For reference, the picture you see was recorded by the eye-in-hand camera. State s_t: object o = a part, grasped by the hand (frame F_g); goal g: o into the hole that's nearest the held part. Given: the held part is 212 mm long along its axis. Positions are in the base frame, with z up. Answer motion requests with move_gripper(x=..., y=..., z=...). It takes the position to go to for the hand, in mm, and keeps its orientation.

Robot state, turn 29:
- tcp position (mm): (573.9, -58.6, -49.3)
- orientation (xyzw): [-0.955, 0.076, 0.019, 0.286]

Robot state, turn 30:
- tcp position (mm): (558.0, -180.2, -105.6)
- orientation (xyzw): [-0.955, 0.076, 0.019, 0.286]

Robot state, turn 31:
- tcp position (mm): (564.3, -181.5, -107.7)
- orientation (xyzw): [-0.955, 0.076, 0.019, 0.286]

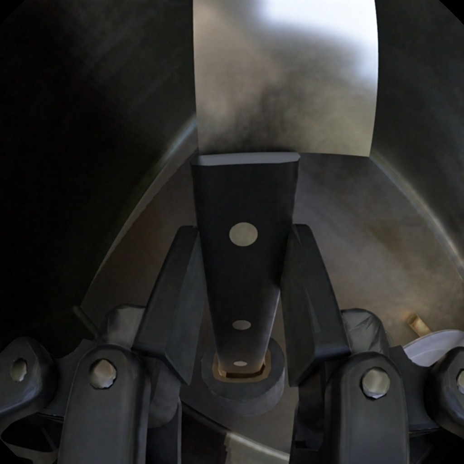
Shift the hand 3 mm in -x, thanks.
move_gripper(x=561.3, y=-181.5, z=-107.7)

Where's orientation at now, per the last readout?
[-0.955, 0.076, 0.019, 0.286]
